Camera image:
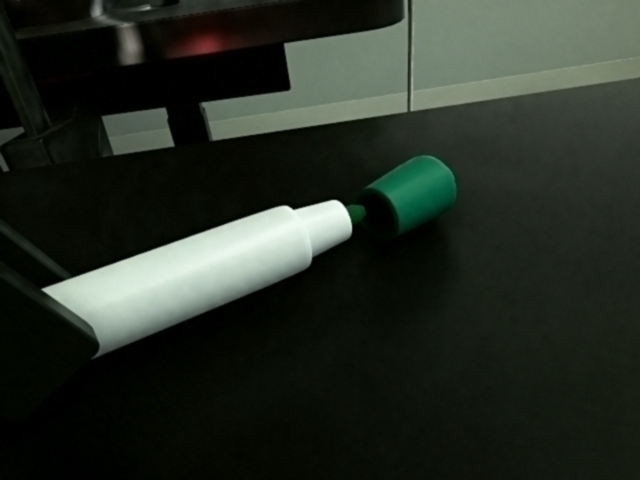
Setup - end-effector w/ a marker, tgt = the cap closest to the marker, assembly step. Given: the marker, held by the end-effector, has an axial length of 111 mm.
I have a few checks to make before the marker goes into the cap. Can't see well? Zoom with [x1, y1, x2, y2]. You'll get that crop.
[220, 120, 440, 340]
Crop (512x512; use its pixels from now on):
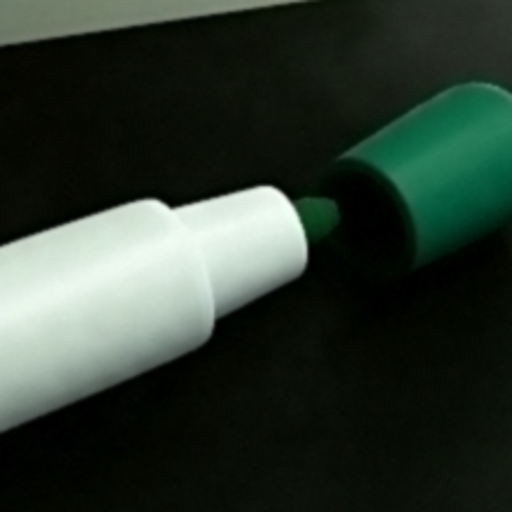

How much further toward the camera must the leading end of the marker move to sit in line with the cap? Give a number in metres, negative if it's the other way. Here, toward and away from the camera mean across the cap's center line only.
+0.0007

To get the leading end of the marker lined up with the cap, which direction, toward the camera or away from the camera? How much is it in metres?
toward, 0.0007 m

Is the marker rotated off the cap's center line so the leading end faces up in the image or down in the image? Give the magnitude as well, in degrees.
down, 7 degrees

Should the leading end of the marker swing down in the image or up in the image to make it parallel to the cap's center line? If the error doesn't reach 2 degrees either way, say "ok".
up

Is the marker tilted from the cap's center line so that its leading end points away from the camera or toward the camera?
toward

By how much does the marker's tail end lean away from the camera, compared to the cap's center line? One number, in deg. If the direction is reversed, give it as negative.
+6

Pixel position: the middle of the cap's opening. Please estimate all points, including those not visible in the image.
(363, 221)

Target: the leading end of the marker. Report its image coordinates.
(333, 211)

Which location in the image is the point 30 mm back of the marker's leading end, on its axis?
(100, 300)

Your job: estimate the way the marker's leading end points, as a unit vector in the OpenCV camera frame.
[0.86, -0.34, 0.39]

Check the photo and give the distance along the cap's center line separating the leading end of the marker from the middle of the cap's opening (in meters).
0.0026 m

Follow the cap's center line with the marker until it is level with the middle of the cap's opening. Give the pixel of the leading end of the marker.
(348, 202)

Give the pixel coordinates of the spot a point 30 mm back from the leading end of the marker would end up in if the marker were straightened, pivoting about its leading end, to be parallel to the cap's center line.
(125, 326)
